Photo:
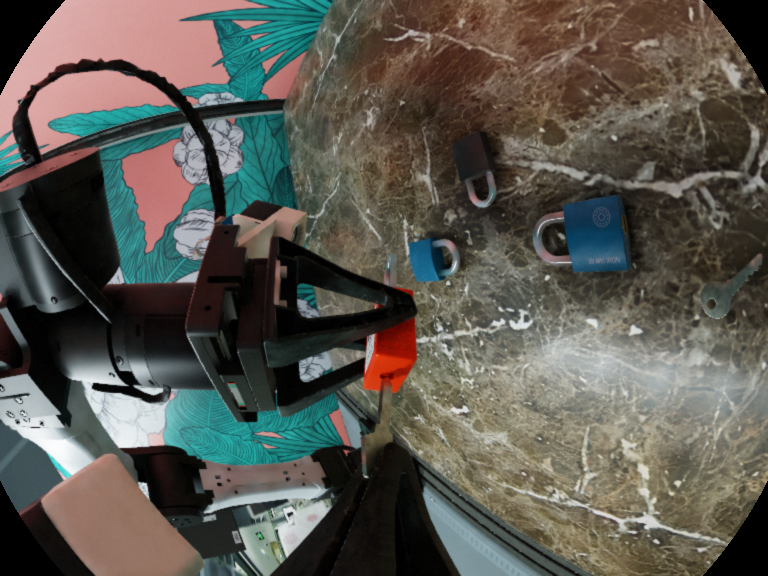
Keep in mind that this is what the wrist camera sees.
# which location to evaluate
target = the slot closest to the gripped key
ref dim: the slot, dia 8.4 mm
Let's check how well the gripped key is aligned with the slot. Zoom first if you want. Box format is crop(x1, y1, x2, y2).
crop(340, 350, 440, 450)
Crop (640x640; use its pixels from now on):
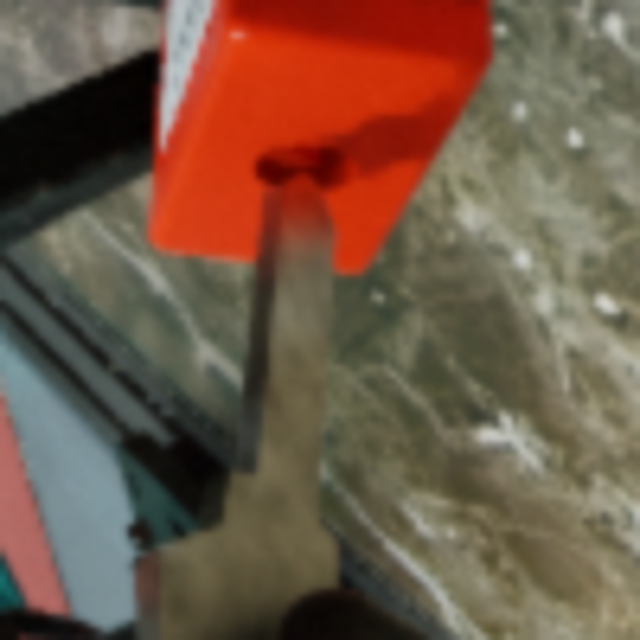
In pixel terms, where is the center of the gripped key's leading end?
[302, 183]
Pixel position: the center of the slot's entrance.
[305, 169]
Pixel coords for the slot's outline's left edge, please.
[252, 168]
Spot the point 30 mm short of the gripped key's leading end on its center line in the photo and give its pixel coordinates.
[273, 514]
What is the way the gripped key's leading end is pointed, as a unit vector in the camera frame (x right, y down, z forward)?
[0.07, -0.56, 0.82]
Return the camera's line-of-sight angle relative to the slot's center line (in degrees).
62°
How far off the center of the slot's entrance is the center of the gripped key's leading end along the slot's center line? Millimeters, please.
2 mm
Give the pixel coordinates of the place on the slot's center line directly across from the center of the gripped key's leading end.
[305, 186]
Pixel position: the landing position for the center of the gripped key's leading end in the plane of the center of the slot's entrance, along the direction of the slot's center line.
[303, 166]
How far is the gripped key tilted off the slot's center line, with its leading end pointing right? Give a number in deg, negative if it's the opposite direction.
3
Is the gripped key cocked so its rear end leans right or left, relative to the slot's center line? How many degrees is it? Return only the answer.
Left, 3°
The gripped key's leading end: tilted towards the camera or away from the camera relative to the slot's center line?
Away
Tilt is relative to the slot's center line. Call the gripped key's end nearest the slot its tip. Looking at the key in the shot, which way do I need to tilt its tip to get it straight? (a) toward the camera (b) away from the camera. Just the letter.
a
